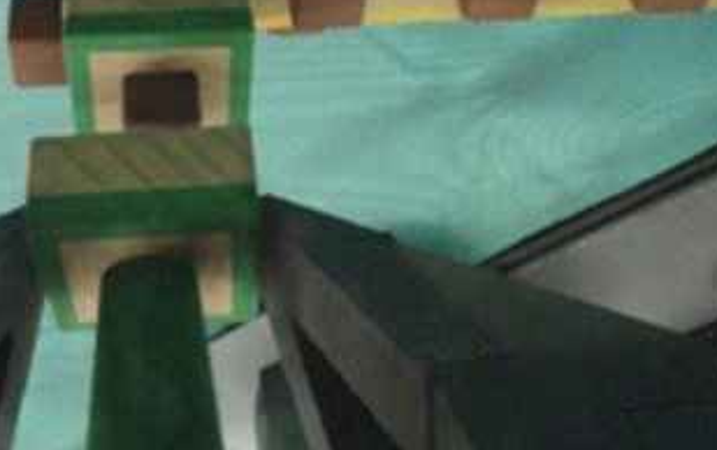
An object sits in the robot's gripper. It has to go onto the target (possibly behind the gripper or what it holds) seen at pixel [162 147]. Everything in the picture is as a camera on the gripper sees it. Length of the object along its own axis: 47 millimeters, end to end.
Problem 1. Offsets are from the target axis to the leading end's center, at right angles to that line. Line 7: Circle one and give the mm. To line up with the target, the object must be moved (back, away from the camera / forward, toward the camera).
Back, away from the camera, 9.3 mm
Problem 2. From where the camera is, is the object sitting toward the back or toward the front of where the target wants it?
front
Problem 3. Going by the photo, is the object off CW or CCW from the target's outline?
It's off 2.1° CCW.
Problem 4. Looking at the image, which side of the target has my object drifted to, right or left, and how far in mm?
Left, 2.8 mm
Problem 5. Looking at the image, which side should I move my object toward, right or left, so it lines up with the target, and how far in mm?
Right, 2.8 mm
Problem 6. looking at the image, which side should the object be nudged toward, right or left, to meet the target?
right
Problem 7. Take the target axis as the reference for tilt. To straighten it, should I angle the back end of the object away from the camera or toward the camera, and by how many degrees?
Toward the camera, 4.0 degrees
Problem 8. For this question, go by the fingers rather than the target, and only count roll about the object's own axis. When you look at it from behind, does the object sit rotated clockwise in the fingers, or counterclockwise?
counterclockwise
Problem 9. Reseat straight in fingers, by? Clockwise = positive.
+2.0°
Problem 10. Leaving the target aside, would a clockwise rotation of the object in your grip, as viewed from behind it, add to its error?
No
